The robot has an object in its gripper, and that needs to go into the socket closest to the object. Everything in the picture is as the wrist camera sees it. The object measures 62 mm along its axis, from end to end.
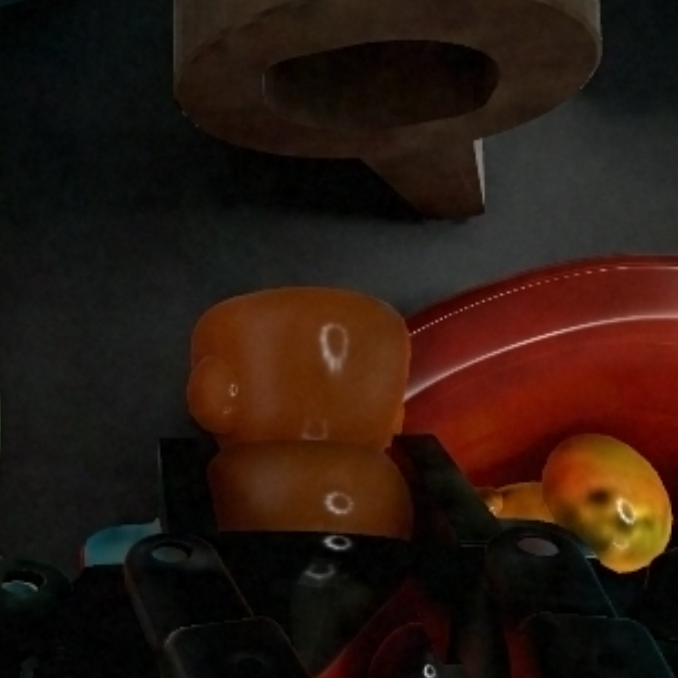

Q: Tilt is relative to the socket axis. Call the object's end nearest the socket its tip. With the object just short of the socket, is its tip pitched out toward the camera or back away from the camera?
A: Back away from the camera
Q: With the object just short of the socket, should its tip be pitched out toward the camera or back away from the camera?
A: Out toward the camera
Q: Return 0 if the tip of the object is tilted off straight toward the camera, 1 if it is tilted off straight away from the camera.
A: 1
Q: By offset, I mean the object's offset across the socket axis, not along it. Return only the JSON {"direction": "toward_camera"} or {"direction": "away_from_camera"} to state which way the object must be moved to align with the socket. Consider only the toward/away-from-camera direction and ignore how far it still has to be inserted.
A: {"direction": "toward_camera"}
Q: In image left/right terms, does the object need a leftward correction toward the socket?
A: No
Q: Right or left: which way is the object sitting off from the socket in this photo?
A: left
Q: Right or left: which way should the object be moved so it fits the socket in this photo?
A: right
